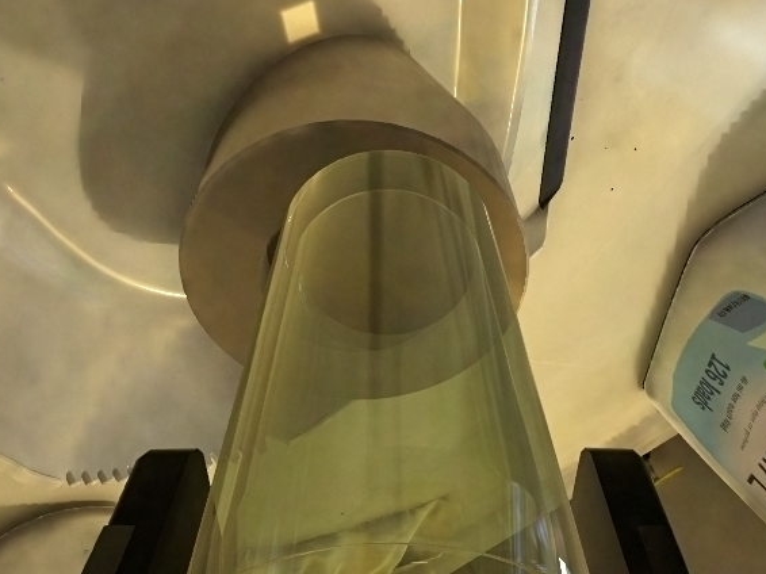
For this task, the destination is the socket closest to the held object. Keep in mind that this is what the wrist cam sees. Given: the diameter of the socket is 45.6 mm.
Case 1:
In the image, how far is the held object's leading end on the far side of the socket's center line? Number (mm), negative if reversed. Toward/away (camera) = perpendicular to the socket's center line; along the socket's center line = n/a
-17.8
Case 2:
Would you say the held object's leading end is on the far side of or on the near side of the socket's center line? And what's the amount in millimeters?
17.8 mm to the near side
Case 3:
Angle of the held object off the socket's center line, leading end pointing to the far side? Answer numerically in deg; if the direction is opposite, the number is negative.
3.7
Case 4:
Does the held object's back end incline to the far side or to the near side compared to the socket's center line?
near side
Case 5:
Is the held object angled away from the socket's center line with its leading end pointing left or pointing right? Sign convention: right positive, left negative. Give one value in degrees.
0.3
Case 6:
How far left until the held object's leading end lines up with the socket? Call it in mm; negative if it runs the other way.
6.9
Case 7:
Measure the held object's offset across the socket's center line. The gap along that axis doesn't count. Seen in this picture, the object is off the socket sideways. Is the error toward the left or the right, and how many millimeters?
Toward the right, 6.9 mm
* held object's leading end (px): [387, 243]
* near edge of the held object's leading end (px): [391, 146]
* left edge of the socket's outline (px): [259, 280]
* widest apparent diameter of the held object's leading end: 207 px
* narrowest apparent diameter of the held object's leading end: 178 px
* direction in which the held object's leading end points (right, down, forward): [-0.01, -0.52, 0.85]
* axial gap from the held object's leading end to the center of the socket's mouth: 9.0 mm
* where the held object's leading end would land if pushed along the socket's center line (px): [387, 220]
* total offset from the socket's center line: 19.1 mm
